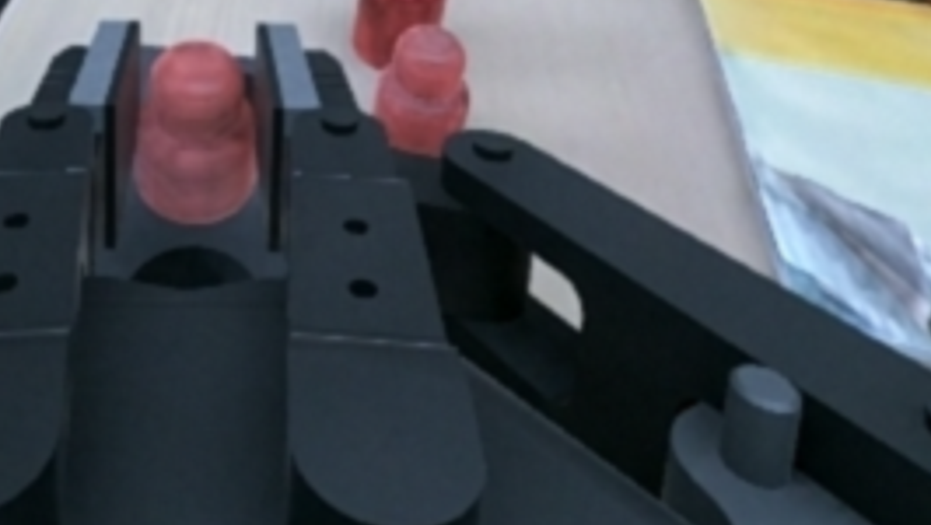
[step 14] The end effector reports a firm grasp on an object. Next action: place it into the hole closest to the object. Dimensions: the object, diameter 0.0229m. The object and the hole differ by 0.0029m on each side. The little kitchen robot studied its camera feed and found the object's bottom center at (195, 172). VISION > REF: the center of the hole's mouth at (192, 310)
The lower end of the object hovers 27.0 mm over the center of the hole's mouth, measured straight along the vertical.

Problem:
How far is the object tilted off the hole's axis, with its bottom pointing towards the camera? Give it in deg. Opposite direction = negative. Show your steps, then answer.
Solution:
If it were straight, the object would be seen about 40° from end-on
It's seen about 37° from end-on
Its top leans 40 - 37 = 3° towards the camera, so its bottom points away from the camera
So: -3
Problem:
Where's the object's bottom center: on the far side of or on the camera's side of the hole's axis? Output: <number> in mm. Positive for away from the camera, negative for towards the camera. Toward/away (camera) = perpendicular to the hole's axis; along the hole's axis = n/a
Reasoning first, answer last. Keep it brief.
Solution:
Bottom at (195, 172), hole at (192, 310)
Gap along the axis ≈ 27.0 mm
Pushed straight in, it lands at (194, 261)
Its miss has a component of 49.0 px away from the camera
Scale that way ≈ 4.57 px/mm
Offset = 49.0 / 4.57 = 10.7 mm
So: 10.7
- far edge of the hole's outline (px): (193, 246)
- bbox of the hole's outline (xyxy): [118, 246, 265, 384]
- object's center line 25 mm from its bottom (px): (196, 81)
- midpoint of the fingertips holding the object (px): (196, 88)
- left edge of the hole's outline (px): (118, 310)
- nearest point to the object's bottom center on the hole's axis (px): (193, 220)
